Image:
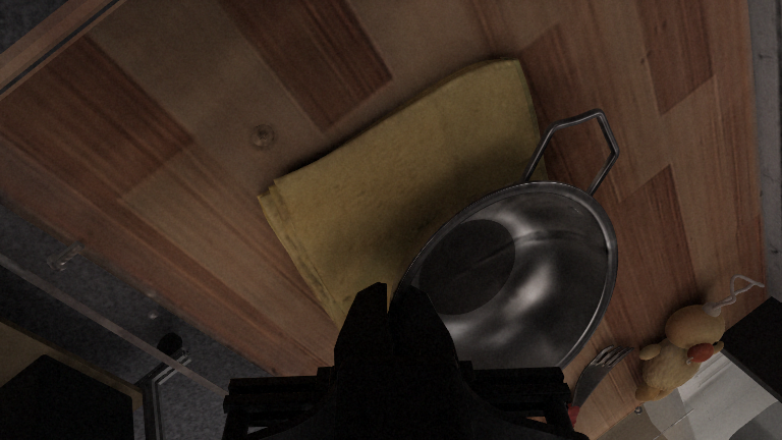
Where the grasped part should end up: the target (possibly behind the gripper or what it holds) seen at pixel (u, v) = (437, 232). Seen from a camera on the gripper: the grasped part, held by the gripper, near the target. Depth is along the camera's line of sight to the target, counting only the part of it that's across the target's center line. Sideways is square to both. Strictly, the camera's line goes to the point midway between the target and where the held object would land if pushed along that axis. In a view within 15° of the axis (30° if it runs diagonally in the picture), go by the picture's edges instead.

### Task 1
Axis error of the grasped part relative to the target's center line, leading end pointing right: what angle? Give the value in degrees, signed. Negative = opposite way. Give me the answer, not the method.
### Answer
-4
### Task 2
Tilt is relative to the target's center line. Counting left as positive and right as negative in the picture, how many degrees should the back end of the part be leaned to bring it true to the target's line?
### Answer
4°
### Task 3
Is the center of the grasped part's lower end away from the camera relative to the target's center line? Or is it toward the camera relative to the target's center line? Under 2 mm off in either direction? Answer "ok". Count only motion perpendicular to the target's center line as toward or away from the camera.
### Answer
away
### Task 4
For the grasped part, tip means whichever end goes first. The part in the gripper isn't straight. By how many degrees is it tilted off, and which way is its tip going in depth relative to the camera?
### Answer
5°, tip away from the camera
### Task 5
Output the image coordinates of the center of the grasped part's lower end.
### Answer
x=467, y=268
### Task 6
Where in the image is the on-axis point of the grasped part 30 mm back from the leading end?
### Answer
x=508, y=308
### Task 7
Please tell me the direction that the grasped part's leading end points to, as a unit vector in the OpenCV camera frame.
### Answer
[-0.39, -0.43, 0.82]
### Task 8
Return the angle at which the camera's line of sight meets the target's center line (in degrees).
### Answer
45°
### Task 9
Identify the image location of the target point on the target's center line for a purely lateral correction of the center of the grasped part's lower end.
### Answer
x=443, y=239
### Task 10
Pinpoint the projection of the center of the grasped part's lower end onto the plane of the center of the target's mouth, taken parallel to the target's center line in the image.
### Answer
x=461, y=260
